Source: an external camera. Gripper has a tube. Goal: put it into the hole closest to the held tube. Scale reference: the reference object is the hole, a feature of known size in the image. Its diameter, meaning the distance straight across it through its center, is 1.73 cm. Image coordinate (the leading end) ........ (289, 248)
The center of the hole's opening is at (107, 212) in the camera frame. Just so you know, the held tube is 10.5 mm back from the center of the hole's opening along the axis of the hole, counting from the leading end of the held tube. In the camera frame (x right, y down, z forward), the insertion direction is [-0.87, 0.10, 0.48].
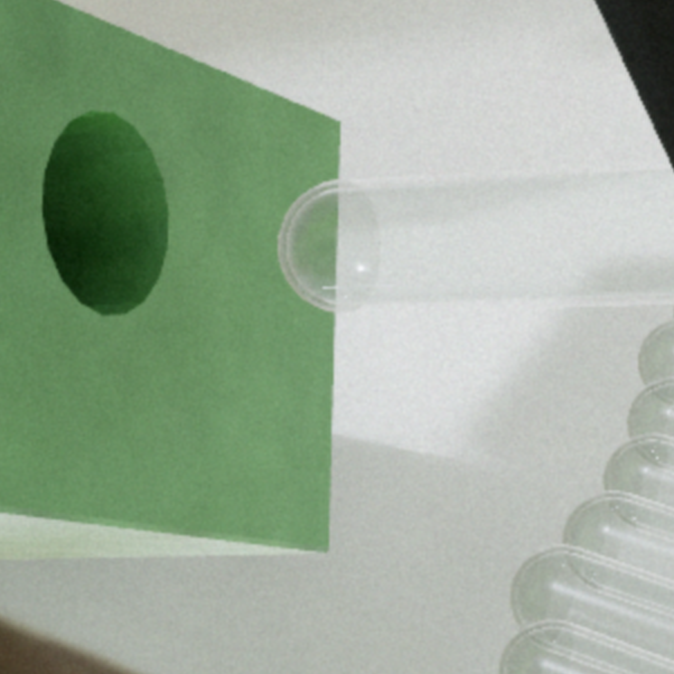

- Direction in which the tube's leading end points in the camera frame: [-0.86, 0.06, 0.51]
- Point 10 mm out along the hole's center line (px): (206, 202)
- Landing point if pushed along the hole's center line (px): (188, 258)
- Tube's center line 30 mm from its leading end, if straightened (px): (607, 218)
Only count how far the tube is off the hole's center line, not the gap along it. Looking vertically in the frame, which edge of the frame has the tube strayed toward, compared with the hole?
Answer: The bottom edge
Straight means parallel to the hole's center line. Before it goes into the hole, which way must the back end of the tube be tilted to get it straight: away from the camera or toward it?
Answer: The back end must be tilted 1.8° away from the camera.
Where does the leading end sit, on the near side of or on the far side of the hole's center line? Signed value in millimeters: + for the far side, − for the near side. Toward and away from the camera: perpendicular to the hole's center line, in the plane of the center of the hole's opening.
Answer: 11
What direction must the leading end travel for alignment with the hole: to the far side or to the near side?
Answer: Near side
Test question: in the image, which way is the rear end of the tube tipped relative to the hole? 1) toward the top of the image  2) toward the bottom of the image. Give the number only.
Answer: 2
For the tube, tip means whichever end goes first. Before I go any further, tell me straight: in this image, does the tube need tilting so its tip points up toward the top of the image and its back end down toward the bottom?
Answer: No
